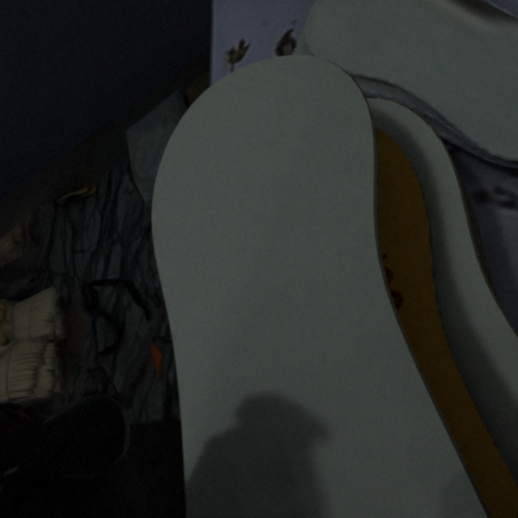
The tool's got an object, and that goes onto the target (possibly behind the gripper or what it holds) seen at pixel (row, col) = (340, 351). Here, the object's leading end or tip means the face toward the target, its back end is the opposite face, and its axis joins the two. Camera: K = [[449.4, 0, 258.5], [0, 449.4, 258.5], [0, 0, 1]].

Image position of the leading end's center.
(269,288)

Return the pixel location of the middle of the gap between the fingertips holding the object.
(328,478)

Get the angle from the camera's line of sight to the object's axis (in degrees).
36.5°

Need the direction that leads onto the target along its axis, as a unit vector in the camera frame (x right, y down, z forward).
[0.53, 0.32, 0.79]

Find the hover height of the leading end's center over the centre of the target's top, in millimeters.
52 mm

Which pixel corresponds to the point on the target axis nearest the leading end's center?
(277,305)

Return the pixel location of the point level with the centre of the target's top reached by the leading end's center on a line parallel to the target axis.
(344,327)

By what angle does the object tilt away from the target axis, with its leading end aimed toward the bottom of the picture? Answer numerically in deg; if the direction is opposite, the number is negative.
13.9

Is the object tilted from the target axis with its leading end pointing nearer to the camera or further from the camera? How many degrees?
further, 1.4°

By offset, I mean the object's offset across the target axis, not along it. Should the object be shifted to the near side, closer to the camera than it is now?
Yes

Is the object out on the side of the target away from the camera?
Yes
